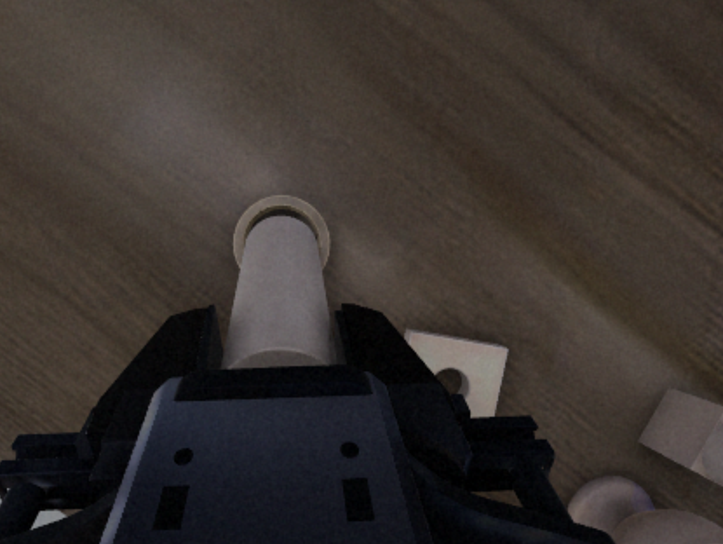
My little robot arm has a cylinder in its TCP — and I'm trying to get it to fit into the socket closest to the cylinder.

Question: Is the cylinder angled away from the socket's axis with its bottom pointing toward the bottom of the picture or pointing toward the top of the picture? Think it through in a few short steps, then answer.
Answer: Bottom at x=281, y=250
50 mm back along its center line: x=281, y=312
If it were straight, that would be at x=278, y=248
The difference has a component of 64.5 px toward the bottom of the picture
At about 3.33 px/mm, that's 64.5 / 3.33 = 19.4 mm
Its tail end leans asin(19.4 / 50) = 23° that way, so its bottom points toward the top of the picture
Final answer: up

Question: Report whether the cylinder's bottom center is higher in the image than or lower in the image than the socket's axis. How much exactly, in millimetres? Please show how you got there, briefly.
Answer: Bottom at x=281, y=250, socket at x=281, y=244
Gap along the axis ≈ 9.0 mm
Pushed straight in, it lands at x=281, y=250
Its miss has a component of 6.3 px toward the bottom of the picture
Scale that way ≈ 2.38 px/mm
Offset = 6.3 / 2.38 = 2.6 mm
Final answer: lower, 2.6 mm
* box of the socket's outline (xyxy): [242, 205, 320, 282]
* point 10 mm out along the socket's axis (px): x=281, y=243
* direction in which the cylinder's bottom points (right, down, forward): [-0.04, -0.46, 0.89]
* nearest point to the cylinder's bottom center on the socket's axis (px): x=281, y=243
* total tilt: 23 degrees
